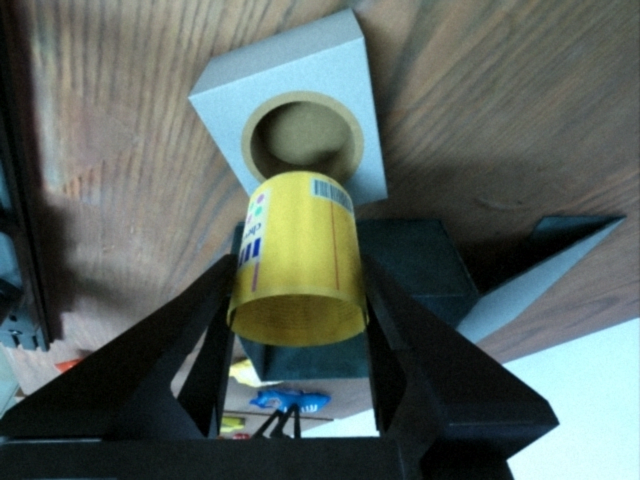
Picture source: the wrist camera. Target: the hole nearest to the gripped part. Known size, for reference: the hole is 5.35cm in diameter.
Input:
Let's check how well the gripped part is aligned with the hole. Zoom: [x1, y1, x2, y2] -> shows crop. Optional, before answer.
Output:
[130, 80, 490, 440]
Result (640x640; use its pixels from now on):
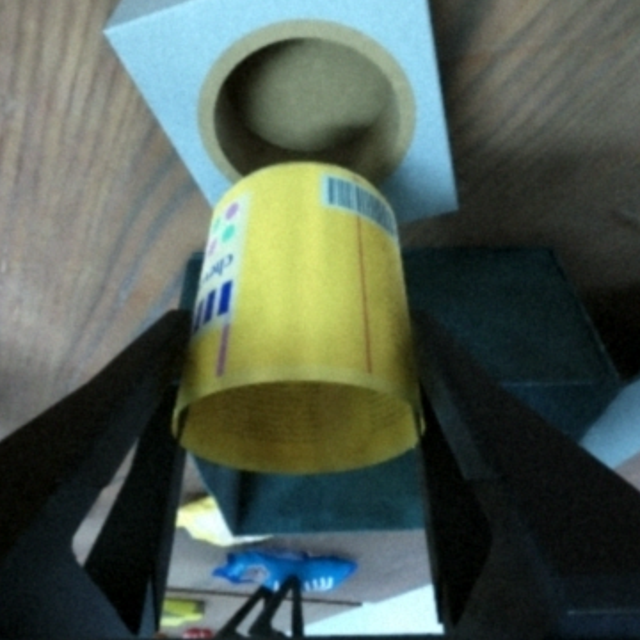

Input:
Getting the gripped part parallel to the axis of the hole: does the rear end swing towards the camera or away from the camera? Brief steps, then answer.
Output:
If it were straight, the gripped part would be seen about 42° from end-on
It's seen about 46° from end-on
Its rear end leans 46 - 42 = 4° away from the camera, so its leading end points towards the camera
So: towards

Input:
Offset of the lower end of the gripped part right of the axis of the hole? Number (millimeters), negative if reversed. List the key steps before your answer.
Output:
Leading end at (304, 222), hole at (307, 128)
Gap along the axis ≈ 20.3 mm
Pushed straight in, it lands at (305, 179)
Its miss has a component of 2.3 px left
Scale that way ≈ 3.32 px/mm
Offset = 2.3 / 3.32 = 0.7 mm
So: -0.7

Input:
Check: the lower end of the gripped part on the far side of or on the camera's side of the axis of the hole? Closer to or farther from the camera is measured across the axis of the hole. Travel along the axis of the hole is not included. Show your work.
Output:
Leading end at (304, 222), hole at (307, 128)
Gap along the axis ≈ 20.3 mm
Pushed straight in, it lands at (305, 179)
Its miss has a component of 50.1 px away from the camera
Scale that way ≈ 2.81 px/mm
Offset = 50.1 / 2.81 = 17.8 mm
So: far side

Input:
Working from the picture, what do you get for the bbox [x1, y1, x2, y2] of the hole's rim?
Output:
[214, 37, 399, 199]

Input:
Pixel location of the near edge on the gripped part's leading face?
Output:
(304, 155)

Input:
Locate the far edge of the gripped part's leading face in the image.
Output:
(304, 274)

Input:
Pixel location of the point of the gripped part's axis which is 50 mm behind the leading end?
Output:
(300, 379)

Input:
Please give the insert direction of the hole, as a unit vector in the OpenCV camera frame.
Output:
[-0.04, -0.75, 0.66]

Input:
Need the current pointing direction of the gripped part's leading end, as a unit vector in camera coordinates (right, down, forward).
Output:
[-0.02, -0.80, 0.61]

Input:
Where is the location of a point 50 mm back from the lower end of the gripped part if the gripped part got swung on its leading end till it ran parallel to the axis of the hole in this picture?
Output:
(303, 372)
